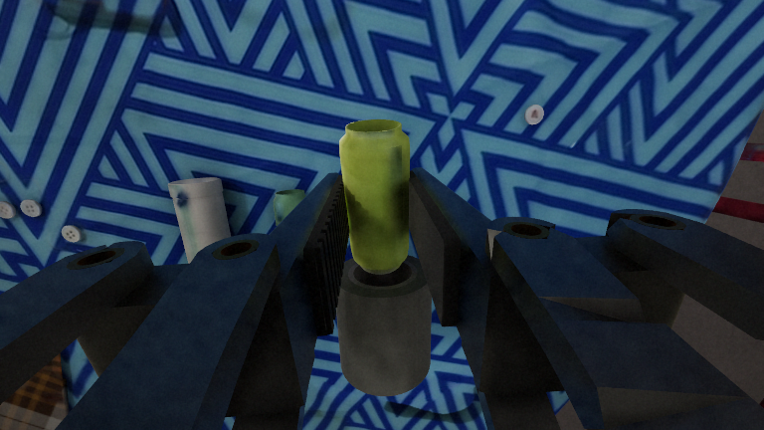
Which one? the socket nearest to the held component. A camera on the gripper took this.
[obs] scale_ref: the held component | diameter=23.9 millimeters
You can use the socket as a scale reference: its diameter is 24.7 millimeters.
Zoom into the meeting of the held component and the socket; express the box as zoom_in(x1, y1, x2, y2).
zoom_in(230, 20, 510, 300)
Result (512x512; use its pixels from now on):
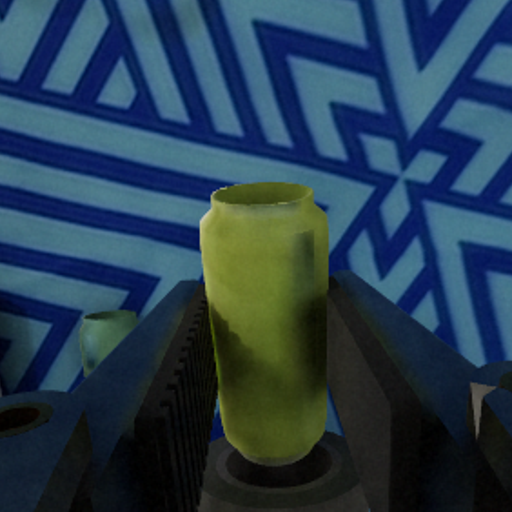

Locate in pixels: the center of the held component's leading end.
(275, 438)

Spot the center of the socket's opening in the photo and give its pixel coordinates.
(279, 460)

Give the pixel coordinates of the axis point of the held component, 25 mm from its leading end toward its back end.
(270, 345)

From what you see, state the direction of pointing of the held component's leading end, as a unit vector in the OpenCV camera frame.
[0.04, 0.86, 0.51]

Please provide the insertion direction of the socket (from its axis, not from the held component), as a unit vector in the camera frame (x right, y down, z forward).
[0.03, 0.96, 0.27]

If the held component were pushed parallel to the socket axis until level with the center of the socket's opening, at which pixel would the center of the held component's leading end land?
(275, 455)

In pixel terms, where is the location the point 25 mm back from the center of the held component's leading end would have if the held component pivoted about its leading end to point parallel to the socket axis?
(271, 334)

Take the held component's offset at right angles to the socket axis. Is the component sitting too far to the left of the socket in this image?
Yes

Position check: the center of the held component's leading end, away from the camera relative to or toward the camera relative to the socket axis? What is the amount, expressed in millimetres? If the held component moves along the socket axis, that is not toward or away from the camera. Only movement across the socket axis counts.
away, 2.5 mm

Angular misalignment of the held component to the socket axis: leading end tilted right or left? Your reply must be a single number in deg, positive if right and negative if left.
0.8

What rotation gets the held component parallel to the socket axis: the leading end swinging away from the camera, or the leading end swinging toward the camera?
toward

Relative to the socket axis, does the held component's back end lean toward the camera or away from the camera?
toward
